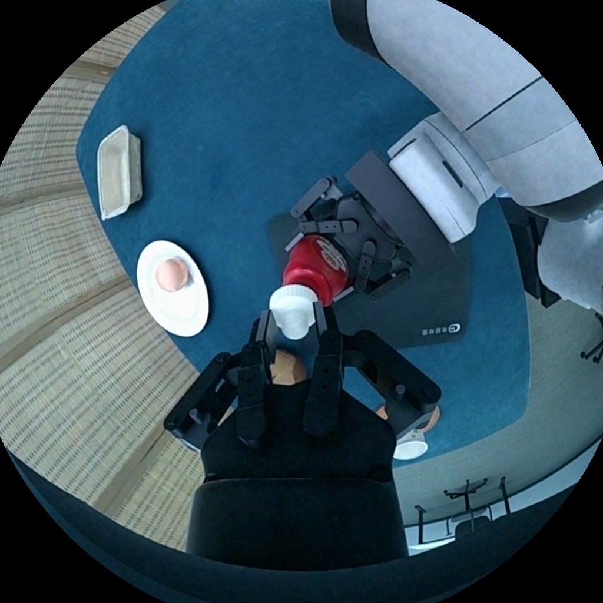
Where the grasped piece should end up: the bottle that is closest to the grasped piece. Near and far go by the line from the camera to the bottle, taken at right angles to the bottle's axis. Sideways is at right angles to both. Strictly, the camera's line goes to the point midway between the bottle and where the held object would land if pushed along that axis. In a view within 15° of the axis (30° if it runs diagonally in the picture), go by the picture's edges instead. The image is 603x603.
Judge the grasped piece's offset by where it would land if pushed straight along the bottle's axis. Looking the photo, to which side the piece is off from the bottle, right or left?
Left

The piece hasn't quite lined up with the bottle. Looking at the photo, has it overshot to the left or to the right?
It has overshot to the left.

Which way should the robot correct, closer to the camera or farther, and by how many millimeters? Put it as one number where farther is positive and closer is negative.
-1.9 mm

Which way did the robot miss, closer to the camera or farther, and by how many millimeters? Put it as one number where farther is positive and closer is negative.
+1.9 mm

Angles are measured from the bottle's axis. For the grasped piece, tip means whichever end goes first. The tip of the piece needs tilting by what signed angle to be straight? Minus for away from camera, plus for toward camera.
-9°

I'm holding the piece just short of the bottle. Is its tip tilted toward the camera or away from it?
Toward the camera.

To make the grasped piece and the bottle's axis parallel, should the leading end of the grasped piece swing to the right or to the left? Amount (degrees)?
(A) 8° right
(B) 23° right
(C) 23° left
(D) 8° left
B

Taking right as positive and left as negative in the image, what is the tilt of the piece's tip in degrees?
-23°

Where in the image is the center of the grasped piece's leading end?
(293, 303)

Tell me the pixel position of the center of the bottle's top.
(301, 297)

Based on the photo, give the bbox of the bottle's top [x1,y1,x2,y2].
[284, 280, 319, 312]

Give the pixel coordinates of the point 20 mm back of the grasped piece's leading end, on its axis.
(294, 321)

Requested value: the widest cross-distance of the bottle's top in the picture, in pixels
35

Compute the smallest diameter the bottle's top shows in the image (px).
31

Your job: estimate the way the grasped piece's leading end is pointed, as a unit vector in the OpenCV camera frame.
[-0.06, -0.68, 0.73]

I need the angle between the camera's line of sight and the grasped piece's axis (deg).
43

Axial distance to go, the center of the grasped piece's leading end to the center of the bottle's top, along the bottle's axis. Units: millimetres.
13.0 mm

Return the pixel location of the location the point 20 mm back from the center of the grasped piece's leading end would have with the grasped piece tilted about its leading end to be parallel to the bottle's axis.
(286, 314)

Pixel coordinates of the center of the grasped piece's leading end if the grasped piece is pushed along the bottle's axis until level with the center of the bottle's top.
(297, 297)
